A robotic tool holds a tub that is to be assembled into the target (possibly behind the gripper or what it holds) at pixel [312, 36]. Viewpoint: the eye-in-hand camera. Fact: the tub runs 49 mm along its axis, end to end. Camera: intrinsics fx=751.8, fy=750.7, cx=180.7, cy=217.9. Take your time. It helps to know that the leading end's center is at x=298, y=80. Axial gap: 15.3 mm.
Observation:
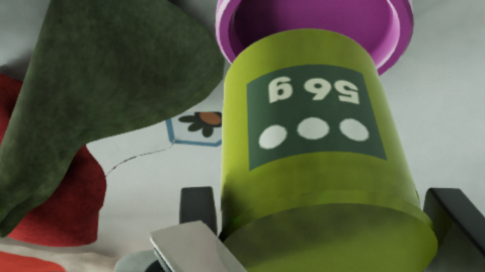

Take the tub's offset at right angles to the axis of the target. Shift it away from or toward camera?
Away

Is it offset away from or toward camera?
Toward

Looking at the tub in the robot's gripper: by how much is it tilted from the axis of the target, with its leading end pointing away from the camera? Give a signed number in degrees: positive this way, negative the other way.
1

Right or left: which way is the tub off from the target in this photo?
It's off to the left.

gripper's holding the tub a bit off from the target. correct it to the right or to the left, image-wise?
to the right

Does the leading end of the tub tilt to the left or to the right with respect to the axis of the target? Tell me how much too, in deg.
left, 6°

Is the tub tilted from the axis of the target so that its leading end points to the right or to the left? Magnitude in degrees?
left, 6°
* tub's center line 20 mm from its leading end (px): x=305, y=146
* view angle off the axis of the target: 48°
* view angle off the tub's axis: 50°
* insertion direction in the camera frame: [0.11, -0.88, 0.47]
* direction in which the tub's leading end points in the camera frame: [0.00, -0.87, 0.50]
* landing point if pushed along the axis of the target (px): x=301, y=32
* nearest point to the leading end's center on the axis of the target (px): x=310, y=83
